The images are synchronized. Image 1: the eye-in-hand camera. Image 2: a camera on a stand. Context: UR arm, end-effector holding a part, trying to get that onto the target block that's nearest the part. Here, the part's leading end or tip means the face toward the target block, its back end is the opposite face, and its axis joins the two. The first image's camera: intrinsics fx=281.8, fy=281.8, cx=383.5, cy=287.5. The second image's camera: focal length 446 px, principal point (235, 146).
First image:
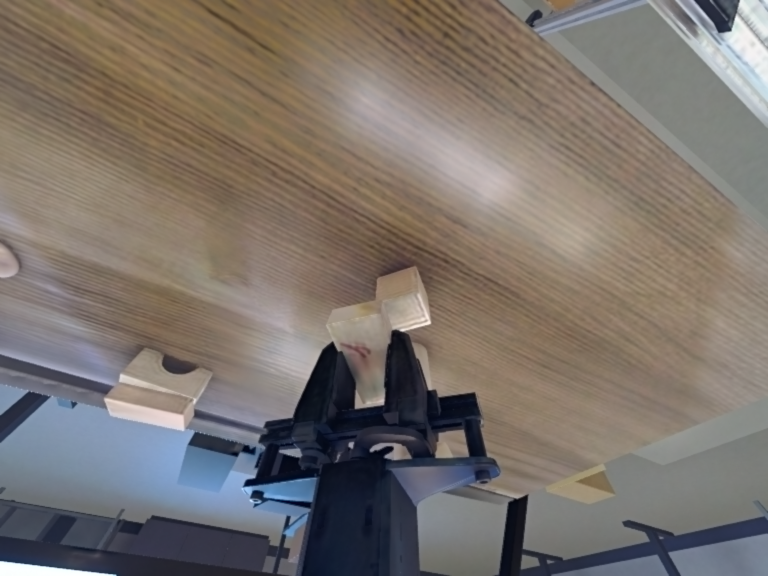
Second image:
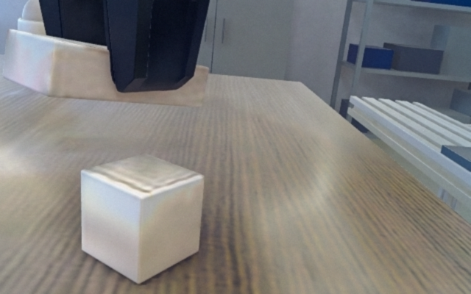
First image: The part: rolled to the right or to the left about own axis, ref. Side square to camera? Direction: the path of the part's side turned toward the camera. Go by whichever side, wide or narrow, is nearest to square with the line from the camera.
Left
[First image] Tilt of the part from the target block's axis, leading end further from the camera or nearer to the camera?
Further
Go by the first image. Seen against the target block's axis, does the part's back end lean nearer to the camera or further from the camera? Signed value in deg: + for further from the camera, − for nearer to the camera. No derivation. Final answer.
-8
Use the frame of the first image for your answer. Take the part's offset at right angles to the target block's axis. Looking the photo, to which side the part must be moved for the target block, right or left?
Right
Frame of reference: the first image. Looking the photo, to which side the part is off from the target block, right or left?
Left
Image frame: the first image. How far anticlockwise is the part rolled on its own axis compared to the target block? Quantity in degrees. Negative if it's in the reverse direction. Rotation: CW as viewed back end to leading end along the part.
-5
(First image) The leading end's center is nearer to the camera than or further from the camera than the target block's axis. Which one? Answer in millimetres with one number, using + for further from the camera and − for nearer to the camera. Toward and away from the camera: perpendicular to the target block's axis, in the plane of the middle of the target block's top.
5.7
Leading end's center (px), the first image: (373, 346)
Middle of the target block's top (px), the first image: (403, 314)
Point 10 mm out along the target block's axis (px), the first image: (404, 325)
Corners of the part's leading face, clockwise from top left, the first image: (332, 309), (382, 298), (409, 378), (366, 385)
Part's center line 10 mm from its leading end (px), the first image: (371, 357)
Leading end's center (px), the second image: (111, 94)
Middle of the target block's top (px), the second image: (144, 172)
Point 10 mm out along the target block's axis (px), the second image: (145, 142)
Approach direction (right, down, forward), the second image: [-0.10, 0.95, 0.30]
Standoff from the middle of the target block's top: 21.9 mm
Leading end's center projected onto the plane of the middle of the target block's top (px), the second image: (110, 156)
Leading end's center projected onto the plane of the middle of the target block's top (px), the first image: (375, 320)
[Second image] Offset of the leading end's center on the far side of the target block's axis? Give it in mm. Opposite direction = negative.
15.2
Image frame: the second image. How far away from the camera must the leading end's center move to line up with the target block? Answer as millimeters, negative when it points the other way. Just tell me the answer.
-15.2
